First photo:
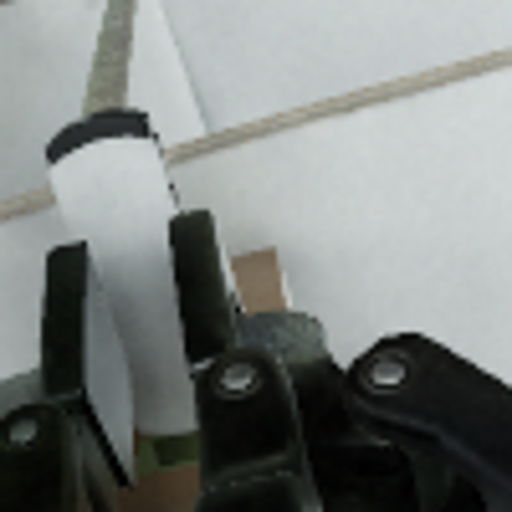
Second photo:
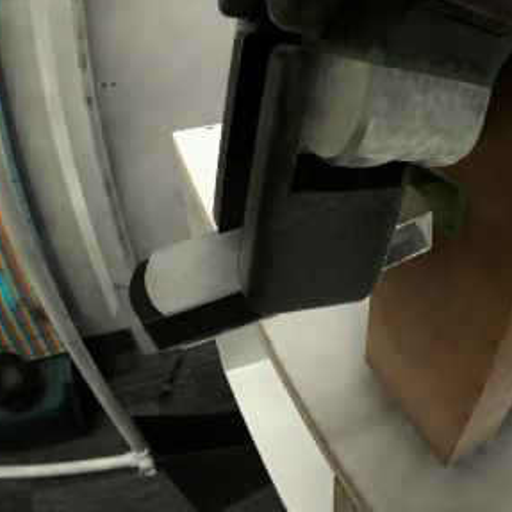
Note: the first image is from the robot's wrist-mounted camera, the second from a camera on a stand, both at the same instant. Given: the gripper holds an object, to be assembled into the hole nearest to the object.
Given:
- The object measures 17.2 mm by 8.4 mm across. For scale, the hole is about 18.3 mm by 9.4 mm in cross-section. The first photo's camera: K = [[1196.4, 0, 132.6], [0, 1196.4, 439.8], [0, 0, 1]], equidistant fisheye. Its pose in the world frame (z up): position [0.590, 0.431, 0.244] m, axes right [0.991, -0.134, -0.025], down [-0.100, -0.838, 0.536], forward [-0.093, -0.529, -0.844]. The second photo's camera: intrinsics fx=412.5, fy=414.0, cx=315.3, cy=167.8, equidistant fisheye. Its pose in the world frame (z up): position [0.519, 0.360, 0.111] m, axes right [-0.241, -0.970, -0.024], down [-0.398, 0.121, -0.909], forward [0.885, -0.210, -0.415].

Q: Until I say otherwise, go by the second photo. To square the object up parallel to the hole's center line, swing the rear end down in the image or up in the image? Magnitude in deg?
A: Up, 6 degrees
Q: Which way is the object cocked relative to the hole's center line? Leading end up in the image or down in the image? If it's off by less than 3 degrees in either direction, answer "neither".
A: Up
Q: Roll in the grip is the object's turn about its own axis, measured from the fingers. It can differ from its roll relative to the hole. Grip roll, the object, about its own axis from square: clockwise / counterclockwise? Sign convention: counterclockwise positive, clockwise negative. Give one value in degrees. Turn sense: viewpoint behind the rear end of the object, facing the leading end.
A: 0
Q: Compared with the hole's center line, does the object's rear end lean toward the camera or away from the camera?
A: Away
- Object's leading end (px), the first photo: [194, 429]
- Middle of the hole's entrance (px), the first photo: [201, 442]
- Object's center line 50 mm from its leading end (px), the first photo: [104, 151]
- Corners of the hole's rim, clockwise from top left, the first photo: [150, 440], [252, 415], [255, 445], [149, 471]
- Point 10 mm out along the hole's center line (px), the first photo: [185, 393]
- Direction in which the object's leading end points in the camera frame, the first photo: [0.30, 0.87, 0.40]
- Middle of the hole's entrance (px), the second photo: [425, 190]
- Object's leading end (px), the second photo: [419, 202]
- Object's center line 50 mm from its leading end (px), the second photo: [167, 296]
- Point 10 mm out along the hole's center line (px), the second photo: [383, 202]
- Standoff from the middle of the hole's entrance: 2 mm
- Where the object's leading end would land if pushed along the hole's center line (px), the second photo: [426, 199]
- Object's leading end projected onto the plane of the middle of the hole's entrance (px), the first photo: [197, 438]
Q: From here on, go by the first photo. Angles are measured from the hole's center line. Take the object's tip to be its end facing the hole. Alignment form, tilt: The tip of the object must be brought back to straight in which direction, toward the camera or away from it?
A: The tip must be brought back 7° away from the camera.
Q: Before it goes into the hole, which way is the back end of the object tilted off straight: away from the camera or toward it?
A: The back end is tilted 7° away from the camera.
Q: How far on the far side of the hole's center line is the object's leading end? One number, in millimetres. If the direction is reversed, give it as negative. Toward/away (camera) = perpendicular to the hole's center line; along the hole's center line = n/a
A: 2
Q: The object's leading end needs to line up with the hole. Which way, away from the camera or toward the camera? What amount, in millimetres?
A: Toward, 2 mm
